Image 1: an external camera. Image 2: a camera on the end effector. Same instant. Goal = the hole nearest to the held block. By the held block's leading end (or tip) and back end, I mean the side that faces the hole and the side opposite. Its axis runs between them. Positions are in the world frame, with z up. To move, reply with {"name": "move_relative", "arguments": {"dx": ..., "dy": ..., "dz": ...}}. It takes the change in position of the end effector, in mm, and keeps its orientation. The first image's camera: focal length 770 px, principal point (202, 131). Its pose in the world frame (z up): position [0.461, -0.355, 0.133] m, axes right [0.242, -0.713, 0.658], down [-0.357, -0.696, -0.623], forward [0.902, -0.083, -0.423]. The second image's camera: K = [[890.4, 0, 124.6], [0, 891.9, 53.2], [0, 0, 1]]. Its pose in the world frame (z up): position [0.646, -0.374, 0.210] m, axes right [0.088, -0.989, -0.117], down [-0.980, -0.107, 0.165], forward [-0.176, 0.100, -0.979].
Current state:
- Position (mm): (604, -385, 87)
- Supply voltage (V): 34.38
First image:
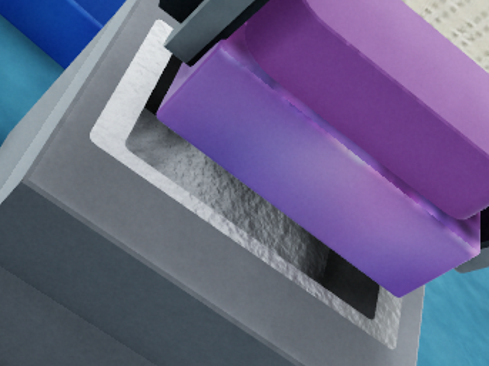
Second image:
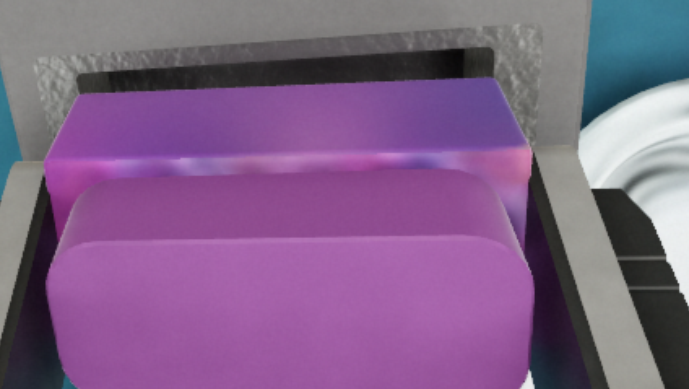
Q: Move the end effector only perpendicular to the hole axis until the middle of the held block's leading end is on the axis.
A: {"name": "move_relative", "arguments": {"dx": 0, "dy": 0, "dz": 0}}
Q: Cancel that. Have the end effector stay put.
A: {"name": "move_relative", "arguments": {"dx": 0, "dy": 0, "dz": 0}}
